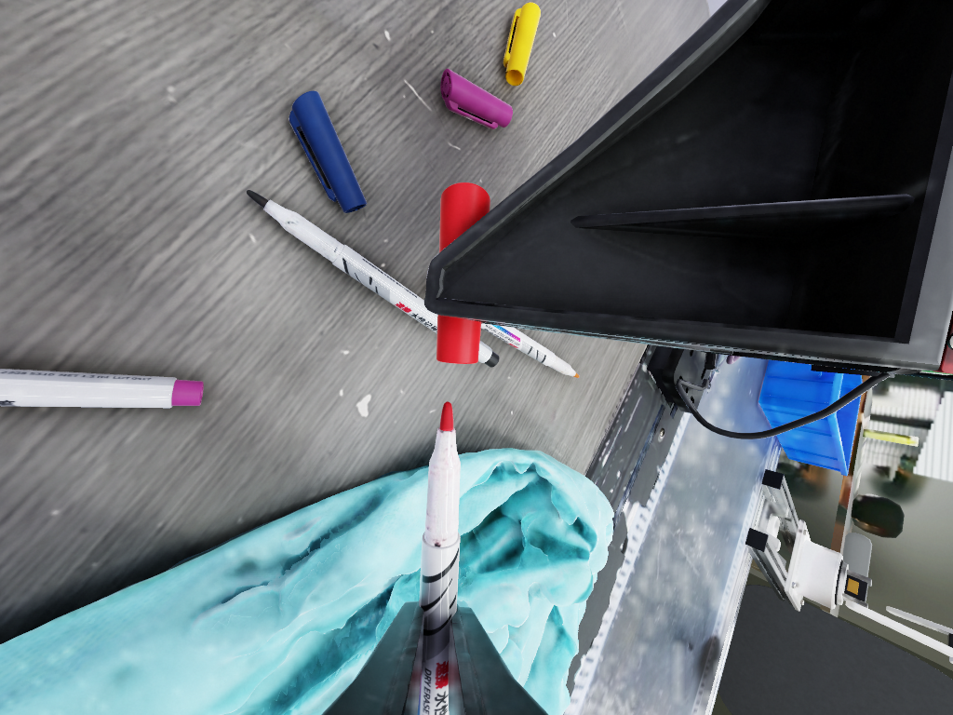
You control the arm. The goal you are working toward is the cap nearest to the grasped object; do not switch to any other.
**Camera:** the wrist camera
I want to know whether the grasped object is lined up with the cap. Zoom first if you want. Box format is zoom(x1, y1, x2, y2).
zoom(350, 320, 540, 510)
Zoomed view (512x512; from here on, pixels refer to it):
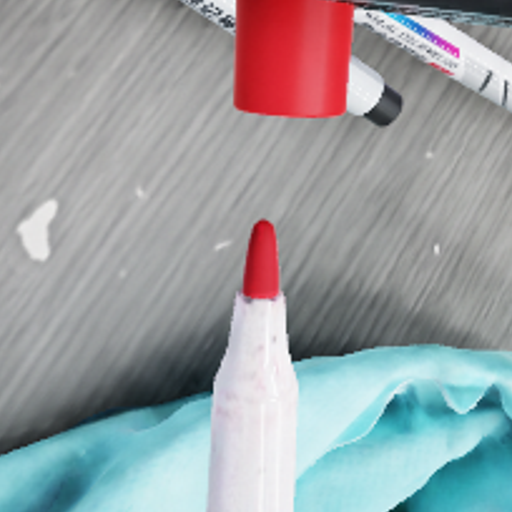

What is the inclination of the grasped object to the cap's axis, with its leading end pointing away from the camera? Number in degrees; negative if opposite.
0
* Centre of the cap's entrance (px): (289, 110)
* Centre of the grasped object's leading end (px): (264, 219)
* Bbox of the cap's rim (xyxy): [242, 105, 337, 116]
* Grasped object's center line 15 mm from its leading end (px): (256, 374)
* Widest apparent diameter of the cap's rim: 95 px
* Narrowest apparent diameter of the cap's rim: 11 px
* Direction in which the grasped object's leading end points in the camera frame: [0.06, -0.99, -0.09]
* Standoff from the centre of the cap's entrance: 10 mm
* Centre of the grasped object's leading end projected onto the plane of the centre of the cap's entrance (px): (269, 112)
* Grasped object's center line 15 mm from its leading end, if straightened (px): (256, 373)
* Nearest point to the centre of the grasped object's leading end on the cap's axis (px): (284, 215)
